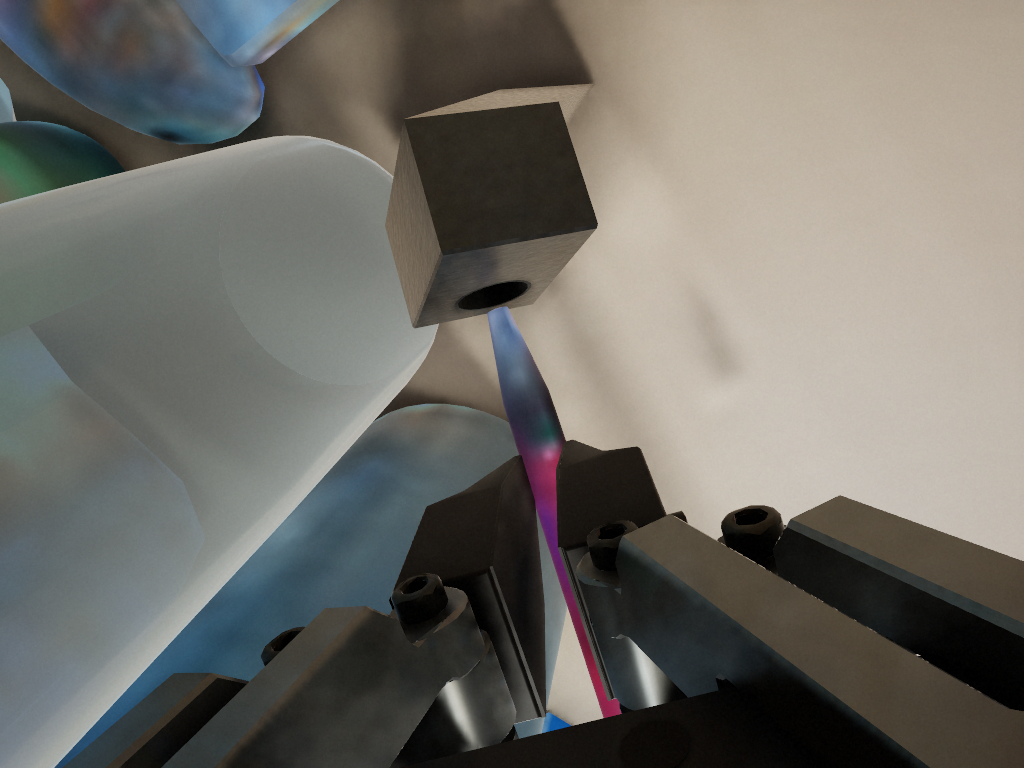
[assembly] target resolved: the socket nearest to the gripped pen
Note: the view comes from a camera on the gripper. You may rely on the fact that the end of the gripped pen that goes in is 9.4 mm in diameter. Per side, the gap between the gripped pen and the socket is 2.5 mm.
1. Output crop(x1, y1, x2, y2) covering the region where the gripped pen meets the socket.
crop(370, 170, 640, 440)
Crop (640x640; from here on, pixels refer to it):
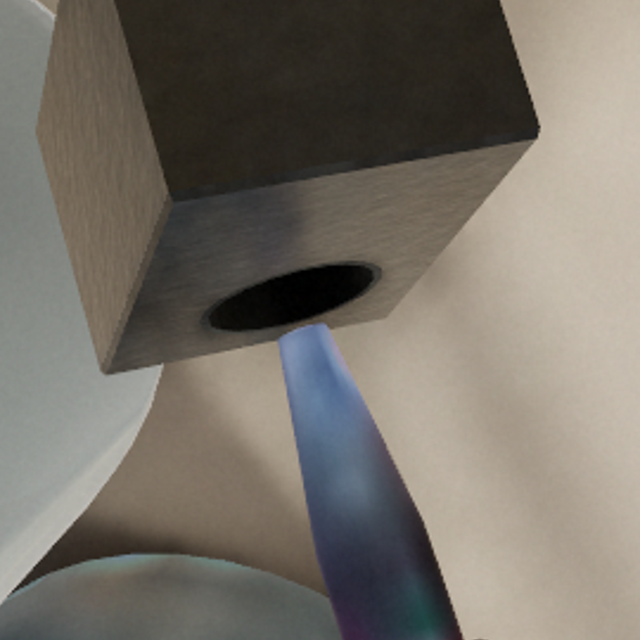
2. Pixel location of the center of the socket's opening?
[291, 299]
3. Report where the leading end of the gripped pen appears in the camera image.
[302, 332]
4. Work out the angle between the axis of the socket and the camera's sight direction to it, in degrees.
74.1
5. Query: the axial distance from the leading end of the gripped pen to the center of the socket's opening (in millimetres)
3.2
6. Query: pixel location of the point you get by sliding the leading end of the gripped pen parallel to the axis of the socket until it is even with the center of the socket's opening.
[291, 297]
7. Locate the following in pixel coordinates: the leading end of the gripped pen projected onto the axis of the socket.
[301, 333]
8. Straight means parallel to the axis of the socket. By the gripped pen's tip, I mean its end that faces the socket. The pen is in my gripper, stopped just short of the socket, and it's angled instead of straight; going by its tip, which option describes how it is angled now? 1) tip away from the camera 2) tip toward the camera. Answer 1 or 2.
2
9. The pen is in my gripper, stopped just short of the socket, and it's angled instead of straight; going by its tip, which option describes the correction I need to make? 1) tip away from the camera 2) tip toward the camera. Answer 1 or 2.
1
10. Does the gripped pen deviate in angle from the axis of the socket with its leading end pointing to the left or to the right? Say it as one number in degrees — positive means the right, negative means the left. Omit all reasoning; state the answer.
-1.8
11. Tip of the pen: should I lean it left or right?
Right.
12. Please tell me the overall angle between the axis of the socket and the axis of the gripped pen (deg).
3.9
